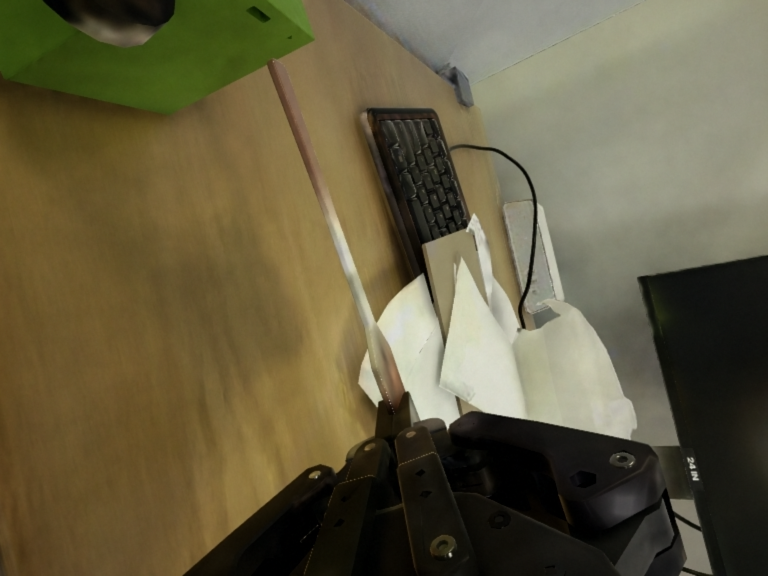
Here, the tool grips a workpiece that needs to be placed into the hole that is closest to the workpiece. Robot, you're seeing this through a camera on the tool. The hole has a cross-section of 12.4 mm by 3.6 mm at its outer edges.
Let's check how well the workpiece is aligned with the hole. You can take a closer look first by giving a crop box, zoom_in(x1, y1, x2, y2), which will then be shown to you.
zoom_in(190, 0, 430, 240)
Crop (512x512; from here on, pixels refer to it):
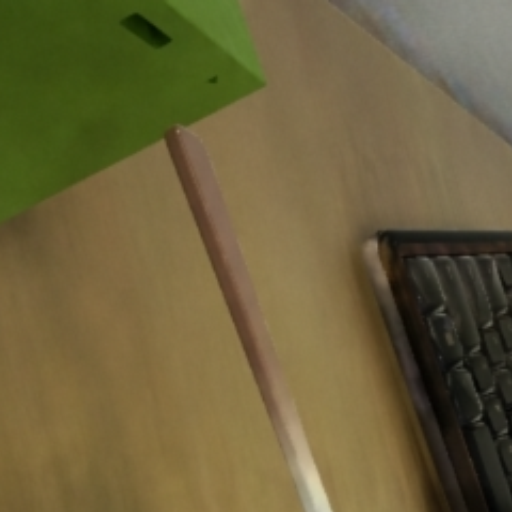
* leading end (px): (181, 131)
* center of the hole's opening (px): (146, 31)
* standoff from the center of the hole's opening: 14.9 mm
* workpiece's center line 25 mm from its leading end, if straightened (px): (233, 276)
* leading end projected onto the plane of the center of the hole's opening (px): (149, 42)

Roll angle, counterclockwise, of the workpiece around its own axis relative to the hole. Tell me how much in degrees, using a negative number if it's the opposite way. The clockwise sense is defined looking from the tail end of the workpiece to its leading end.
-1

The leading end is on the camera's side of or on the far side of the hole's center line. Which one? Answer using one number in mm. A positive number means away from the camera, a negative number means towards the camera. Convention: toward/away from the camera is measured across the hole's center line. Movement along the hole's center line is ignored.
3.3
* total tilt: 1°
